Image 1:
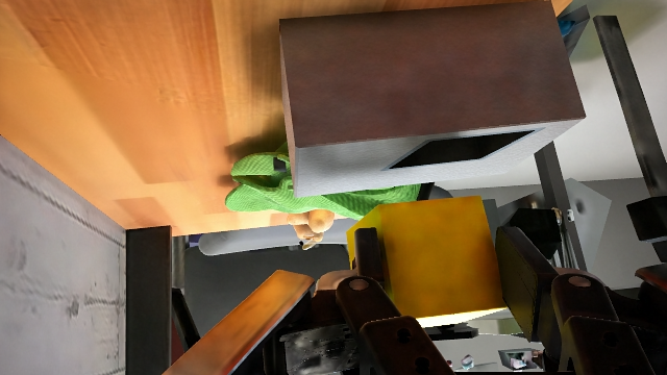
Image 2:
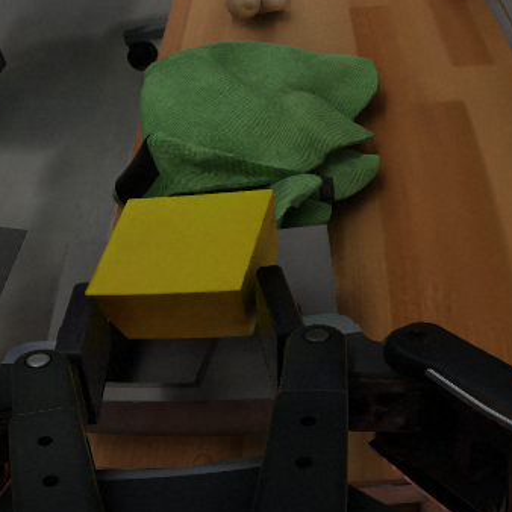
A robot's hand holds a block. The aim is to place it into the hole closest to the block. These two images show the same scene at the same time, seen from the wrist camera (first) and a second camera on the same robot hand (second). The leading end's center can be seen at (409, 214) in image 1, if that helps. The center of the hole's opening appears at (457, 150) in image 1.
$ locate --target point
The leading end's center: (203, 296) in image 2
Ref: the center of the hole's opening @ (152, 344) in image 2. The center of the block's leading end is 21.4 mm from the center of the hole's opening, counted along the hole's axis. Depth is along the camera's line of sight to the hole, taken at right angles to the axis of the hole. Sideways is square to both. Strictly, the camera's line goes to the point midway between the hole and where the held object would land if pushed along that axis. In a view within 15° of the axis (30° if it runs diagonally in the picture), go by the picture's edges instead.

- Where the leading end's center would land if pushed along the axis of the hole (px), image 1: (400, 162)
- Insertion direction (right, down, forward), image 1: [-0.14, -0.96, 0.26]
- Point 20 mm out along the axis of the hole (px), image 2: (136, 319)
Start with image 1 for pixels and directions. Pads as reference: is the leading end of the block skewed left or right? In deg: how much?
7° left
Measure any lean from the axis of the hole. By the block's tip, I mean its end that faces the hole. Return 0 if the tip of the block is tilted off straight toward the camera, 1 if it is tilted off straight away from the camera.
1
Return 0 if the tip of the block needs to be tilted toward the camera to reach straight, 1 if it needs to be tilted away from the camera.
0
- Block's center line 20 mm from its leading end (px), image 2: (192, 273)
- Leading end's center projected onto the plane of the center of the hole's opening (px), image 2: (214, 324)
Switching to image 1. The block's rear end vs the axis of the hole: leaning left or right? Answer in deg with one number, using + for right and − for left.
1
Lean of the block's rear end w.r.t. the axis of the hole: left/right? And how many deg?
1° right
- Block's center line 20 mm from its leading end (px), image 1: (420, 264)
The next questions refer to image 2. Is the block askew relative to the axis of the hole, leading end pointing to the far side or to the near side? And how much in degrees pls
9° to the far side
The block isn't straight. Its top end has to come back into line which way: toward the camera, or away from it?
away
